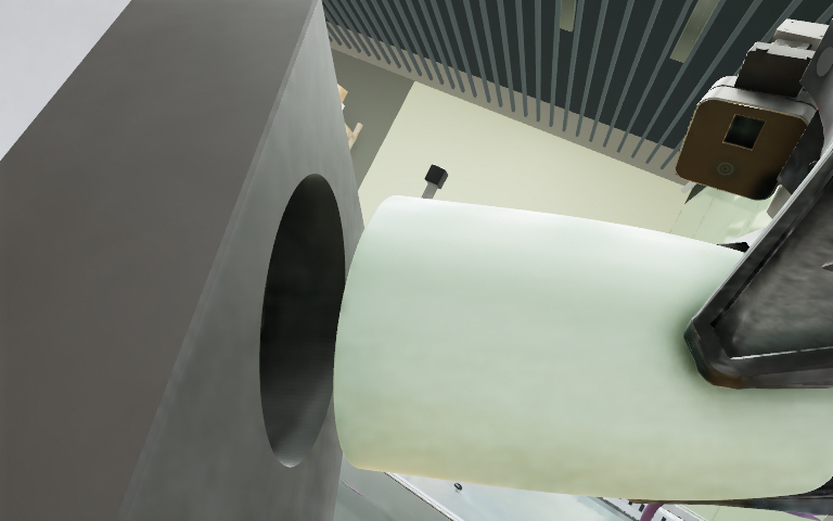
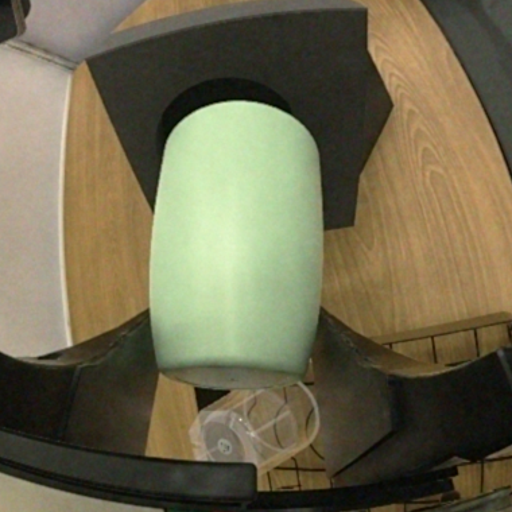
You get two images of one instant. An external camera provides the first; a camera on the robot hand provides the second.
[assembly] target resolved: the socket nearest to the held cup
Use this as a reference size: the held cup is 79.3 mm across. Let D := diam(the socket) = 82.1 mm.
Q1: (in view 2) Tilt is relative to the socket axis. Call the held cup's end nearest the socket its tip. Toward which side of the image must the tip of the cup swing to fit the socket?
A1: Left
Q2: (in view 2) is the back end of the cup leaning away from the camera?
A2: yes
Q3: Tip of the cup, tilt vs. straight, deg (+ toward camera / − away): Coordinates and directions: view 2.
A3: 8°
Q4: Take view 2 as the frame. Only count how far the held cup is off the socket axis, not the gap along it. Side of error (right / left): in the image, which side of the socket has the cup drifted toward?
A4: Right
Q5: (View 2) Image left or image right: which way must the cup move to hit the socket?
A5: Image left
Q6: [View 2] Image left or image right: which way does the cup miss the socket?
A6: Image right
